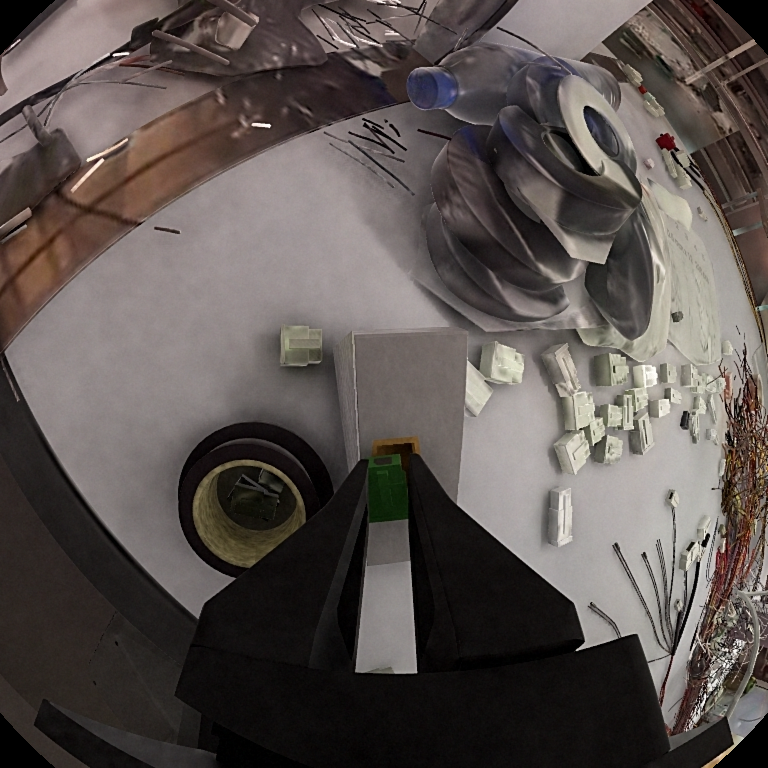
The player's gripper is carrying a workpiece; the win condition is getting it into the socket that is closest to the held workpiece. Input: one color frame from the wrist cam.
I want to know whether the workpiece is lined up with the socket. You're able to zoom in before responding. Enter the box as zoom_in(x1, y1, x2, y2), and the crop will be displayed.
zoom_in(320, 390, 450, 520)
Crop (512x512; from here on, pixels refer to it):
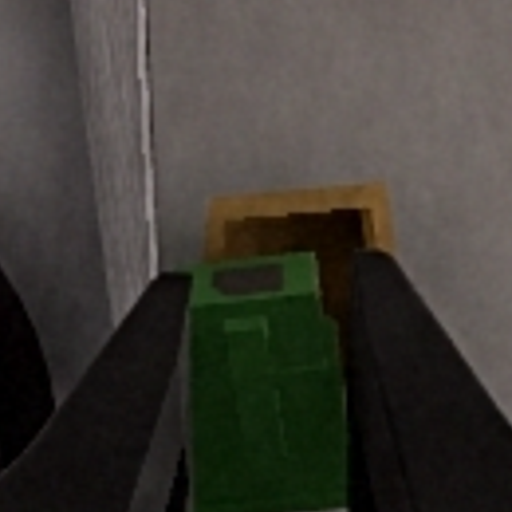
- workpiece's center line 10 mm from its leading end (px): (258, 422)
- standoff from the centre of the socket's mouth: 0.0023 m
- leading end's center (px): (260, 359)

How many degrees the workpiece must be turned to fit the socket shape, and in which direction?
6.6° clockwise

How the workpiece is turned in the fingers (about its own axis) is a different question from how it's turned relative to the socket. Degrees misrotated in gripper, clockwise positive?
-7.8°

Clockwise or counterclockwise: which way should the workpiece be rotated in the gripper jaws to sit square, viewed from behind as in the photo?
Clockwise

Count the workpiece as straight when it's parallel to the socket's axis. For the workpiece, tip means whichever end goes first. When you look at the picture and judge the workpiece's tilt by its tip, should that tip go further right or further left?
The tip should go further left.

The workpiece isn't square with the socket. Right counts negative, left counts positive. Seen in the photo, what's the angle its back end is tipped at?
9.3°

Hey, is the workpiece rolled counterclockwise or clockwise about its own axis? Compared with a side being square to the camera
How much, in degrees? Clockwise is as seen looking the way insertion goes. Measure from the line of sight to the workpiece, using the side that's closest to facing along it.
counterclockwise, 9.2°
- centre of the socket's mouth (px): (299, 321)

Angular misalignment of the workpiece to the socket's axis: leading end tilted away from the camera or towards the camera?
away
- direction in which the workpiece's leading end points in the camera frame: [0.02, -0.26, 0.96]

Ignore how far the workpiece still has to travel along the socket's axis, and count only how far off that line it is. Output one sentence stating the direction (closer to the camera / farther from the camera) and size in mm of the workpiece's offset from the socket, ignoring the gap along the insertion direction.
The workpiece is 1.0 mm farther from the camera.

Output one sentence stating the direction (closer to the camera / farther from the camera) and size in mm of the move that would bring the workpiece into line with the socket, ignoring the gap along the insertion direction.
Move it 1.0 mm closer to the camera.
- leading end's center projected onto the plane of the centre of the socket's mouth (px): (256, 346)
